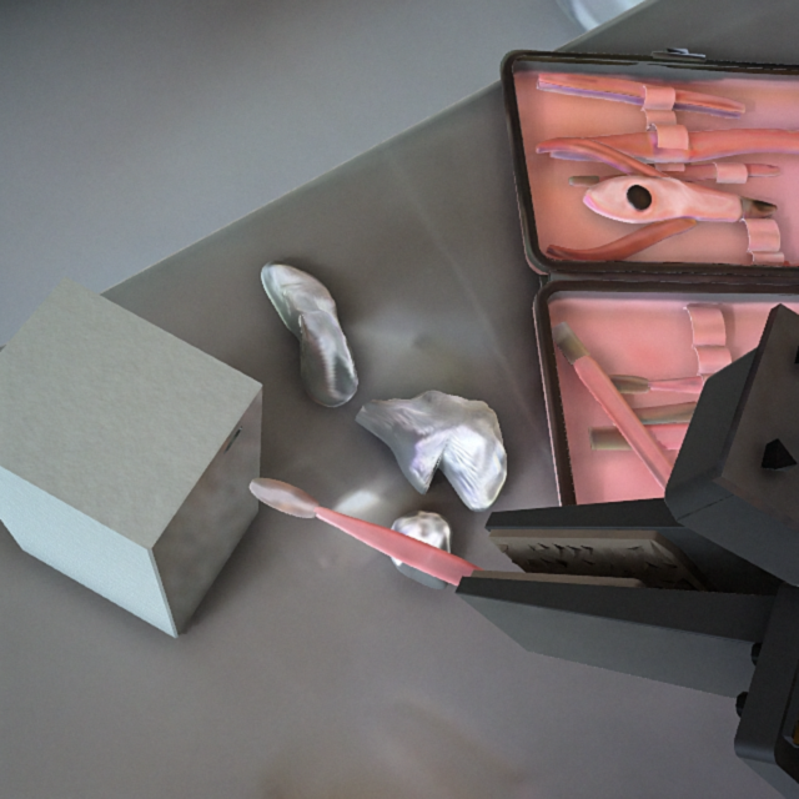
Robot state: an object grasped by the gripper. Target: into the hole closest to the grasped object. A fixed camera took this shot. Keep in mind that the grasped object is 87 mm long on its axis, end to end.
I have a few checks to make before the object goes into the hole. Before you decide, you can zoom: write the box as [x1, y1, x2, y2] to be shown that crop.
[180, 360, 400, 580]
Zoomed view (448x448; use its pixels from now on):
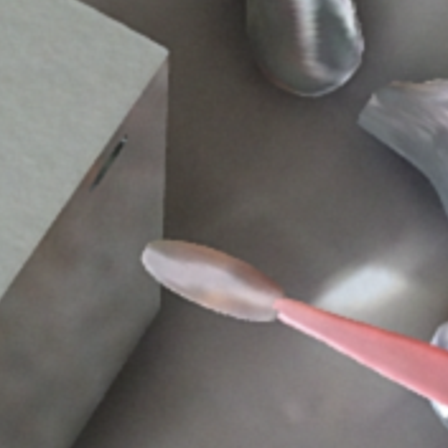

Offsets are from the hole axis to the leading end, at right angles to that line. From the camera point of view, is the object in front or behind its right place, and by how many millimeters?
Behind, 5.4 mm

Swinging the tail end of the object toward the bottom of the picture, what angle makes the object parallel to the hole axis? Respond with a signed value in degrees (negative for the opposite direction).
6

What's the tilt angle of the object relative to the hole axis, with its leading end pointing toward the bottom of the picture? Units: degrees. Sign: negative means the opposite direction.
6

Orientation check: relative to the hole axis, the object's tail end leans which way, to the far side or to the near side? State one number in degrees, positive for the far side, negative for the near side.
3

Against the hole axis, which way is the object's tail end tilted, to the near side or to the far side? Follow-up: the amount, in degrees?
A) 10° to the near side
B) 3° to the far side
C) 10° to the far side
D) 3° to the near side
B
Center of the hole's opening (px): (108, 163)
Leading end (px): (144, 251)
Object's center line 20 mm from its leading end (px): (310, 320)
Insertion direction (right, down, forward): [-0.88, -0.47, 0.09]
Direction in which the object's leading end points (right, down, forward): [-0.92, -0.38, 0.01]
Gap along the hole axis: 0.0074 m
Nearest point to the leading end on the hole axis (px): (166, 195)
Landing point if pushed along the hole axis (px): (88, 219)
